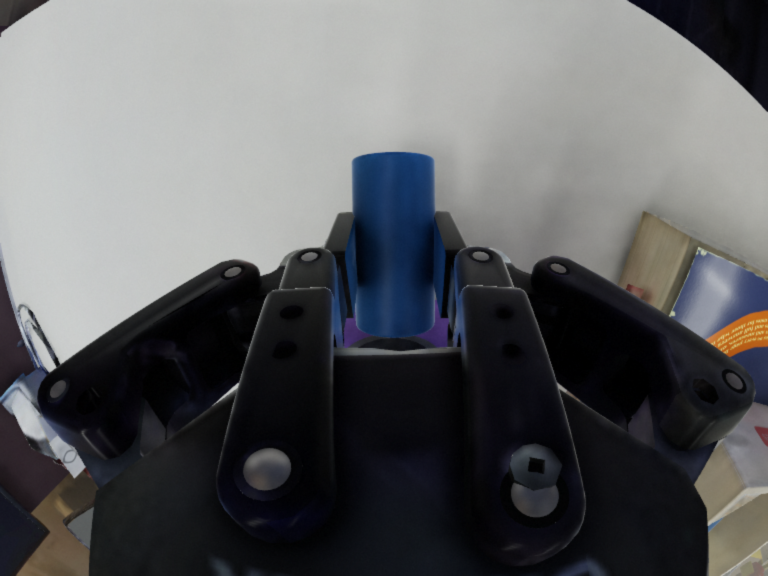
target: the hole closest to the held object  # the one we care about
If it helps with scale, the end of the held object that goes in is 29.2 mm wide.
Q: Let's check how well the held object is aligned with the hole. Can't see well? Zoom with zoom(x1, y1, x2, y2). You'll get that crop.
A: zoom(160, 130, 560, 530)
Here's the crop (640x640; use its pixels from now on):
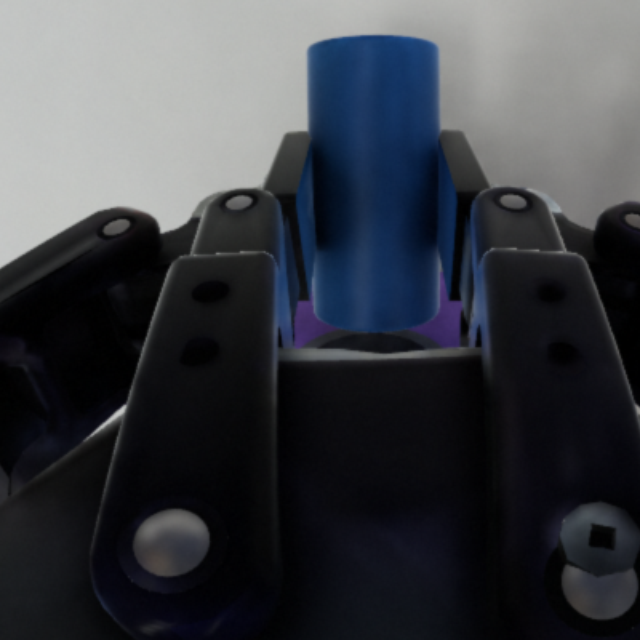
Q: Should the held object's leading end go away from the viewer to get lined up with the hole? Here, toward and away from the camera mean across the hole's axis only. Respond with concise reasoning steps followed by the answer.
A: Leading end at (376, 311), hole at (370, 368)
Gap along the axis ≈ 11.2 mm
Pushed straight in, it lands at (377, 351)
Its miss has a component of 17.1 px away from the viewer
Scale that way ≈ 2.39 px/mm
Offset = 17.1 / 2.39 = 7.2 mm
=> No
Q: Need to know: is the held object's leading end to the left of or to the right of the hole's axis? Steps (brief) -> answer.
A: Leading end at (376, 311), hole at (370, 368)
Gap along the axis ≈ 11.2 mm
Pushed straight in, it lands at (377, 351)
Its miss has a component of 6.9 px to the right
Scale that way ≈ 4.22 px/mm
Offset = 6.9 / 4.22 = 1.6 mm
=> Right
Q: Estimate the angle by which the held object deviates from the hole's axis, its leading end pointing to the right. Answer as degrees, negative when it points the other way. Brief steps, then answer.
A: Leading end at (376, 311)
50 mm back along its center line: (373, 91)
If it were straight, that would be at (372, 92)
The difference has a component of 1.7 px to the right
At about 4.78 px/mm, that's 1.7 / 4.78 = 0.4 mm
Its tail end leans asin(0.4 / 50) = 0° that way
=> 0
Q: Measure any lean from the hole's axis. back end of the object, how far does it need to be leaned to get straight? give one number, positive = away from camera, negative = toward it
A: -11°
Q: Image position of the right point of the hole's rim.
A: (438, 366)
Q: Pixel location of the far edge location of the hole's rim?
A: (370, 332)
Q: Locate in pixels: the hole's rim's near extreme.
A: (370, 412)
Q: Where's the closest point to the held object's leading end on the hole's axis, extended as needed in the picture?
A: (369, 327)
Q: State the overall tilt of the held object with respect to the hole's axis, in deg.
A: 11°
